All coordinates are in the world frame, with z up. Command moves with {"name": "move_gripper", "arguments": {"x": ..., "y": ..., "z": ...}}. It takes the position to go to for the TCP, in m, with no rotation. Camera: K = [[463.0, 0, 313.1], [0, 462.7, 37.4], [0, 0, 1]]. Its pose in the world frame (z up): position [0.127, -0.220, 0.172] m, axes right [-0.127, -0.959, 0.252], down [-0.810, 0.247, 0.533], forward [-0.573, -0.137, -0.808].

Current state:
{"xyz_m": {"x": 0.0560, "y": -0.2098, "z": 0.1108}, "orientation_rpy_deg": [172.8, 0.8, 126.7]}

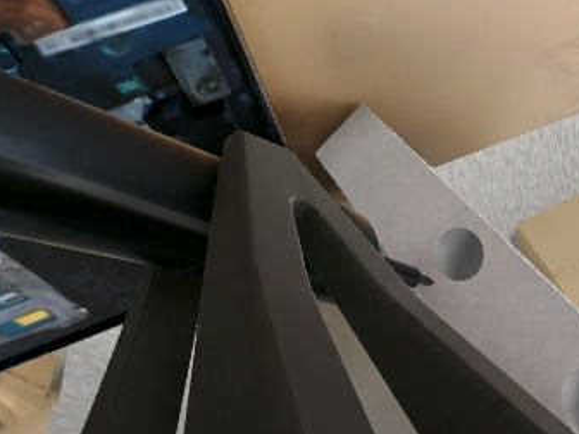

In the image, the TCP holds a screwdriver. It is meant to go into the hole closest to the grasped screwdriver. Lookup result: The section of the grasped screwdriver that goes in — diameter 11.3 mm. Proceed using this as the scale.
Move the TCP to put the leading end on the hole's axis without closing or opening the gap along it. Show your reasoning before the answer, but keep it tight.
Now at {"x": 0.0560, "y": -0.2098, "z": 0.1108}
Move by {"x": 0.0045, "y": -0.0079, "z": -0.0044}
x: 0.0560 + 0.0045 = 0.0605
y: -0.2098 - 0.0079 = -0.2177
z: 0.1108 - 0.0044 = 0.1064
Final answer: {"name": "move_gripper", "arguments": {"x": 0.0605, "y": -0.2177, "z": 0.1064}}
